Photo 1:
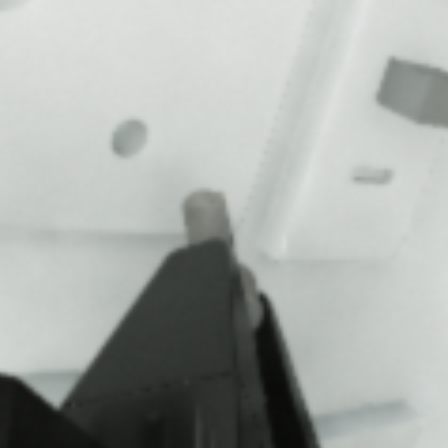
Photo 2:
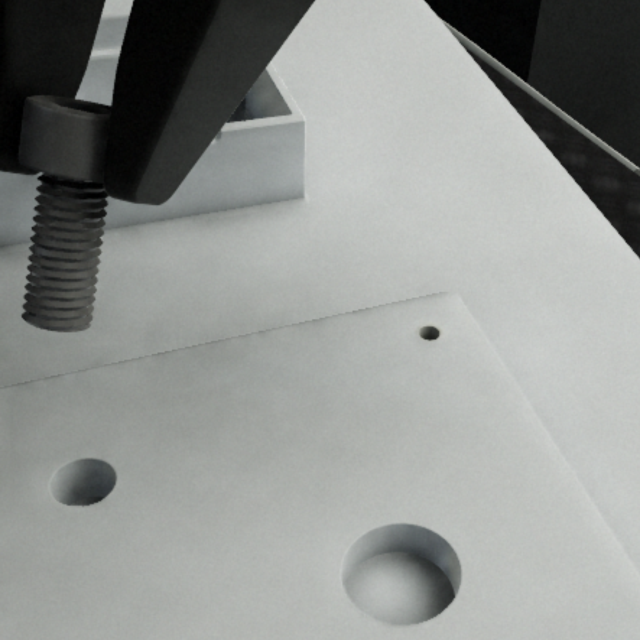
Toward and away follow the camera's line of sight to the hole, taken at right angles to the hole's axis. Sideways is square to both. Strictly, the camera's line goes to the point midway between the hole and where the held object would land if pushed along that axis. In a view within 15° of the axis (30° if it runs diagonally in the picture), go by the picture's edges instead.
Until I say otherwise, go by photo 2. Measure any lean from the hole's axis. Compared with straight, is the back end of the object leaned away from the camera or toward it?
Away from the camera
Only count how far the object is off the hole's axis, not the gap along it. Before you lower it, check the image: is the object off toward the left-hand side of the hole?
No
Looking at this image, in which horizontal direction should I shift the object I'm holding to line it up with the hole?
To the left.
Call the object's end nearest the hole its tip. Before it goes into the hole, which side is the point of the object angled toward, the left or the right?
It's angled toward the left.
